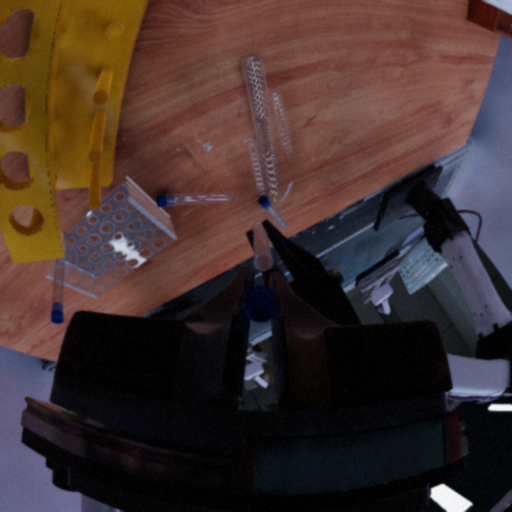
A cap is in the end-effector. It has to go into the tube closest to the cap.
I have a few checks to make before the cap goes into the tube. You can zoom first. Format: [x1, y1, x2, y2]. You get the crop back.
[200, 210, 300, 310]
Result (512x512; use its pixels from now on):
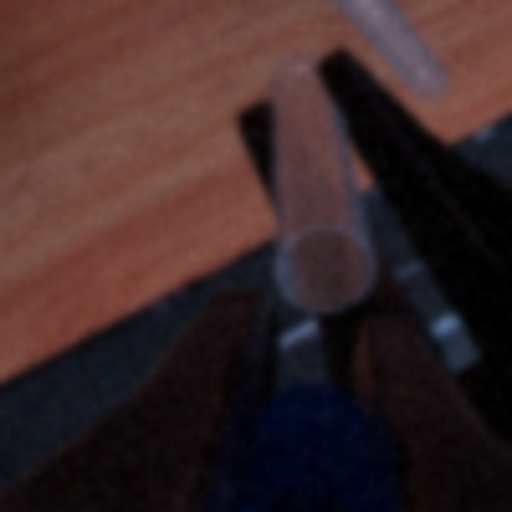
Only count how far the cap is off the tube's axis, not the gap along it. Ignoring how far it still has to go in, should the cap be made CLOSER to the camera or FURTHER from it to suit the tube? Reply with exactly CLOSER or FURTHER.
CLOSER
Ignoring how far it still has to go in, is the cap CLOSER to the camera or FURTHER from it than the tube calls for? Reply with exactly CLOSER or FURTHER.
FURTHER
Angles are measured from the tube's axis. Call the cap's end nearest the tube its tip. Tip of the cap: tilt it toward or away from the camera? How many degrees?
Away, 9°
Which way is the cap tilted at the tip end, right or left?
Right
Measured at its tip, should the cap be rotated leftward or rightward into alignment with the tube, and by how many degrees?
Leftward, 5°
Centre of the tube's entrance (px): (325, 269)
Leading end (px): (312, 414)
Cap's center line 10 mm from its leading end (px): (309, 483)
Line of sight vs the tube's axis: 27 degrees
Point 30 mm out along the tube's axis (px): (341, 402)
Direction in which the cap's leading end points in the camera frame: [0.04, -0.56, 0.83]
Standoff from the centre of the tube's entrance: 29 mm
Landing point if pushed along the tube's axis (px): (301, 286)
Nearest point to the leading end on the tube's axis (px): (340, 395)
